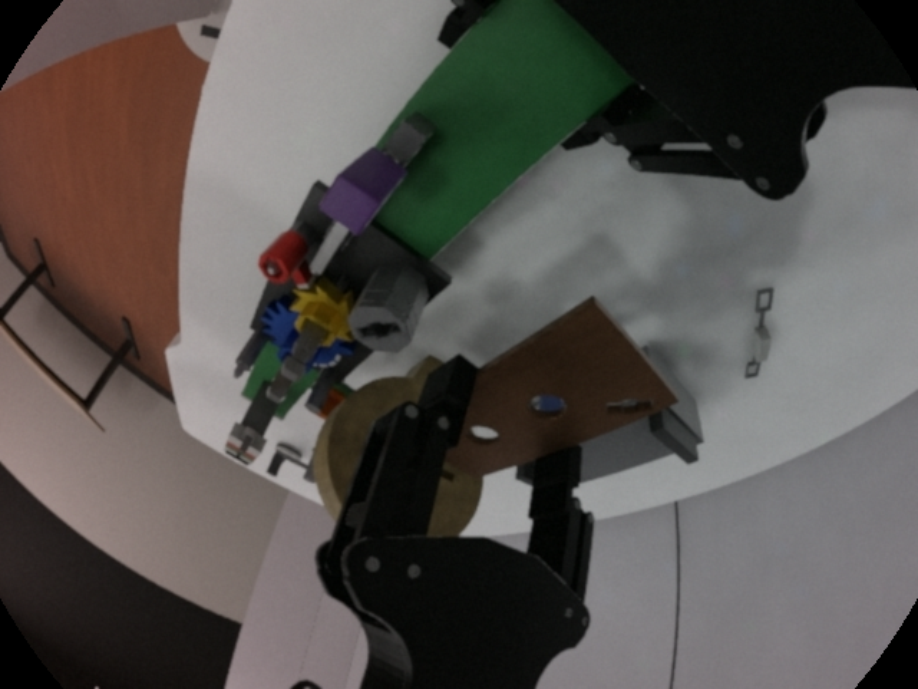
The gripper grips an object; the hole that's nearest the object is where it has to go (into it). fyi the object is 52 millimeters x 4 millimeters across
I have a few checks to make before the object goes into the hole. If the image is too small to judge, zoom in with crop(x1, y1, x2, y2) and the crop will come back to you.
crop(160, 189, 660, 689)
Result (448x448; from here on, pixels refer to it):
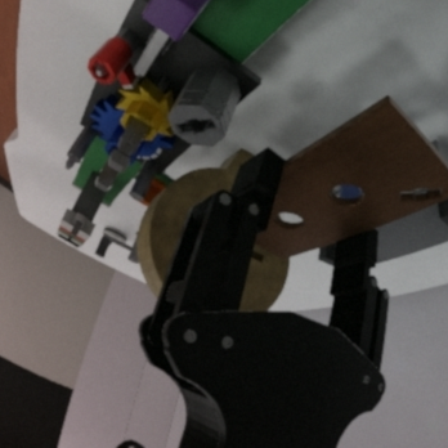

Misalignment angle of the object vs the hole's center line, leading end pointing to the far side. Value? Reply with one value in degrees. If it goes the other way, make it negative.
-1.3

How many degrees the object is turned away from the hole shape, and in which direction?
4.0° clockwise

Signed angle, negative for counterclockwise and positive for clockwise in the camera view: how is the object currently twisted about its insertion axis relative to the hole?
4.0°

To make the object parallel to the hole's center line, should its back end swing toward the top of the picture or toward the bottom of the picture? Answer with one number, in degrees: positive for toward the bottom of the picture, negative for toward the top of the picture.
1.2

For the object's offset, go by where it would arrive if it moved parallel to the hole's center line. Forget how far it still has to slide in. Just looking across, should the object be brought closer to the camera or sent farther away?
farther away
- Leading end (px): (246, 235)
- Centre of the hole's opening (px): (228, 243)
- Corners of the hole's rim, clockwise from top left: (192, 220), (263, 255), (262, 262), (189, 228)
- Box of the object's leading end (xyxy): [204, 207, 284, 259]
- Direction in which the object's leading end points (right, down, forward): [-0.62, 0.45, 0.64]
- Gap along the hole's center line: 29 mm
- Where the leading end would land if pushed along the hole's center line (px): (218, 246)
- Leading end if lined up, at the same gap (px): (257, 232)
